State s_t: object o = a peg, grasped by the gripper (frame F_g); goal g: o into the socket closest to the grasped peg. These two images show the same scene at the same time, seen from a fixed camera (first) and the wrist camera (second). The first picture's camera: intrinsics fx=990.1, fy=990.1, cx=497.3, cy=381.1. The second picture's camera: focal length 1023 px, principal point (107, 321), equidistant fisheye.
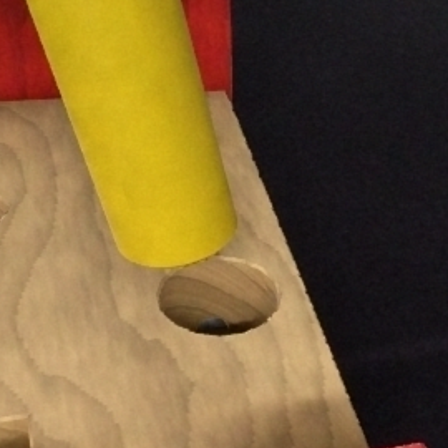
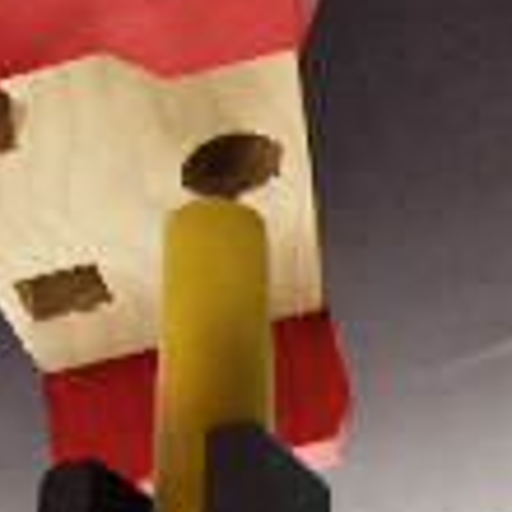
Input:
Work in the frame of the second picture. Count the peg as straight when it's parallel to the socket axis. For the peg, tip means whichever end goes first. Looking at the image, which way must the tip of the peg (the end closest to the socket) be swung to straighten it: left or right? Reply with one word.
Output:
left
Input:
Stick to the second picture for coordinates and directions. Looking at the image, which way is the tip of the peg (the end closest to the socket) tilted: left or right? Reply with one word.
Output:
right
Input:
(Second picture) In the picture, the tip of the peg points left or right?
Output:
right
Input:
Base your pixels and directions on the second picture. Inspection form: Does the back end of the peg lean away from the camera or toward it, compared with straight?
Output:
The back end leans 5° toward the camera.
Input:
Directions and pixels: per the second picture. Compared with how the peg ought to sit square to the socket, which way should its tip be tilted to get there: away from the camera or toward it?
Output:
Toward it
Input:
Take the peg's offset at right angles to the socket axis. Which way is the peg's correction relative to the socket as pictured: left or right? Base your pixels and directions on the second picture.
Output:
Right
